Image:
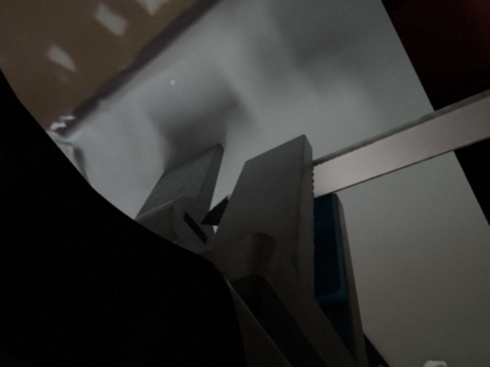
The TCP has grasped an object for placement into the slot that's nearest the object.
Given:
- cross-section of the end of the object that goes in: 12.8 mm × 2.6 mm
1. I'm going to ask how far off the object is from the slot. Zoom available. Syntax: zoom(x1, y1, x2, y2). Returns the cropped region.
zoom(140, 190, 240, 290)
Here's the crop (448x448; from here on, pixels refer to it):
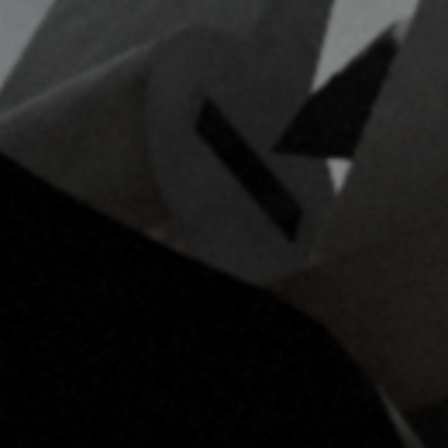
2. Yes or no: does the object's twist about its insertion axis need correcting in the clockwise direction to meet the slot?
No
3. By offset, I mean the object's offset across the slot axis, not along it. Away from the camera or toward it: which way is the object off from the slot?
toward
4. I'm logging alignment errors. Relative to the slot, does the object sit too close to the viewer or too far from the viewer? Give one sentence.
It sits too close to the viewer.
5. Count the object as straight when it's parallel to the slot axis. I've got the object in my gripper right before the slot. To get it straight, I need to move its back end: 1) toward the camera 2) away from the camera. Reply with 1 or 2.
2
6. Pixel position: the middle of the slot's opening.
(250, 170)
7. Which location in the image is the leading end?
(269, 152)
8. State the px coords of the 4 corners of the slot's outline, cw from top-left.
(206, 95), (303, 209), (293, 244), (193, 129)
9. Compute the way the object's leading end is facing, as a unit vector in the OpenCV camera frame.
[-0.83, 0.35, 0.43]
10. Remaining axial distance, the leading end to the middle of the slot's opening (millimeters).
4.6 mm
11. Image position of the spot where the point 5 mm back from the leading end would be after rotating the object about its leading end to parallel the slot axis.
(316, 131)
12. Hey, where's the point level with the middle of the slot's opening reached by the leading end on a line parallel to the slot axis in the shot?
(227, 171)
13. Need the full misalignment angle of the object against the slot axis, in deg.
5.3
